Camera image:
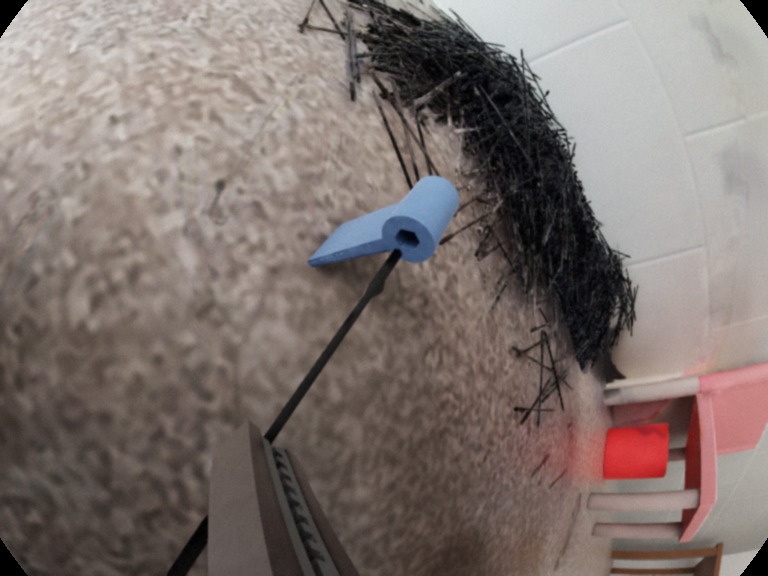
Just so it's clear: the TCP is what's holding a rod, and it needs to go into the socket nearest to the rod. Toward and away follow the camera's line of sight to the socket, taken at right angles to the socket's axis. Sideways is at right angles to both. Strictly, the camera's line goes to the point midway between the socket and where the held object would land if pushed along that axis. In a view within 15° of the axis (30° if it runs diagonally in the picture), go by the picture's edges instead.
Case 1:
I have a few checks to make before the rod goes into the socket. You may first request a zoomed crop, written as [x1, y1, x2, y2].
[340, 220, 450, 330]
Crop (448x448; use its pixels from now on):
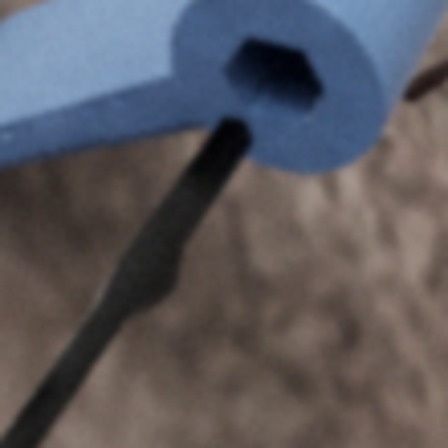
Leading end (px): (240, 128)
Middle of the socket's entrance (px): (274, 82)
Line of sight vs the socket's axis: 43.4 deg
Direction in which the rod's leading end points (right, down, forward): [0.42, -0.63, 0.65]
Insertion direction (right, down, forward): [0.43, -0.67, 0.60]
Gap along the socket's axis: 2.5 mm
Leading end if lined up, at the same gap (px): (263, 99)
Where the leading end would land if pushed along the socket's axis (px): (251, 111)
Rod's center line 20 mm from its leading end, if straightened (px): (137, 282)
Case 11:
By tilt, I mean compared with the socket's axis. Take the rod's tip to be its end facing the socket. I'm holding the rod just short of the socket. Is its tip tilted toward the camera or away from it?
Away from the camera.
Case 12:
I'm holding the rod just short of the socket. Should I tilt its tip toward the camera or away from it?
Toward the camera.
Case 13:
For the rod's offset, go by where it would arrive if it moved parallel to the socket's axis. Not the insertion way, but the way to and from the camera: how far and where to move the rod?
4.5 mm closer to the camera
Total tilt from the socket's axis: 3.9 deg
